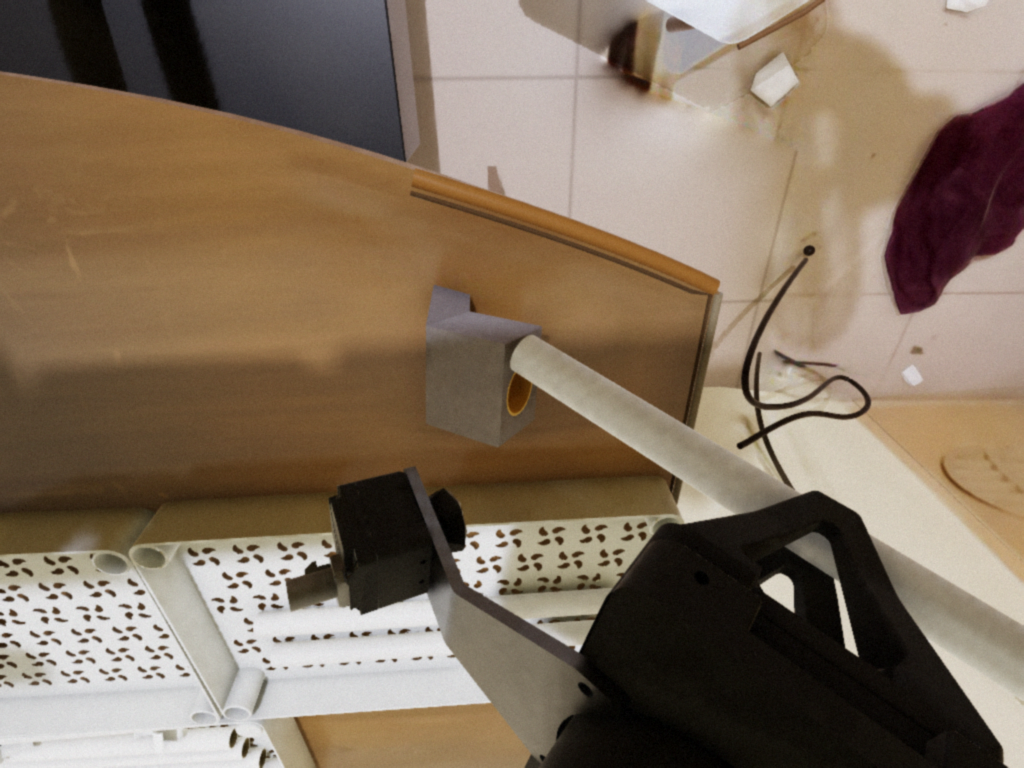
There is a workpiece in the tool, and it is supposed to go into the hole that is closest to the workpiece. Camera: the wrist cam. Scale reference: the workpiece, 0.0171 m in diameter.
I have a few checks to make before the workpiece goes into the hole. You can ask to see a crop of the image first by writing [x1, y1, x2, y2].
[410, 260, 660, 510]
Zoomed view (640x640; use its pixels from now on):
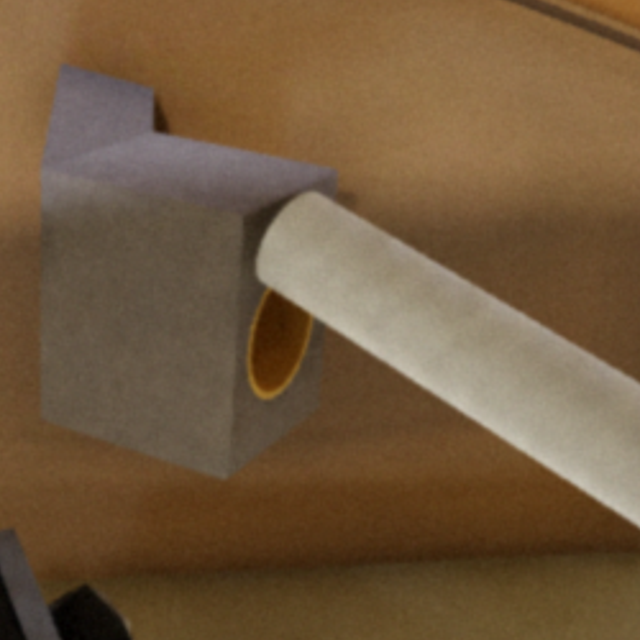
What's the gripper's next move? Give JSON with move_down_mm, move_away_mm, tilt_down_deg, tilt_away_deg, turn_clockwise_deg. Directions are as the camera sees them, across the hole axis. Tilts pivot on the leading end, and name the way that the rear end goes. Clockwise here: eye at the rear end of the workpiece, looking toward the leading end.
{"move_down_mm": 15.7, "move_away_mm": 13.5, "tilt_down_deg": -17, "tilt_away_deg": 3, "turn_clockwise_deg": 0}
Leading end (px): x=291, y=238
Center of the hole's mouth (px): x=282, y=332
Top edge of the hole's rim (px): x=297, y=271
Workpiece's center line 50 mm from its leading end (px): x=549, y=398
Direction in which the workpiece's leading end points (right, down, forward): [-0.74, -0.49, 0.45]
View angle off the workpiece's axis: 62.6°
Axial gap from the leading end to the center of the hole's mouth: 3.8 mm
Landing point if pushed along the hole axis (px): x=271, y=233
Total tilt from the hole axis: 16.9°
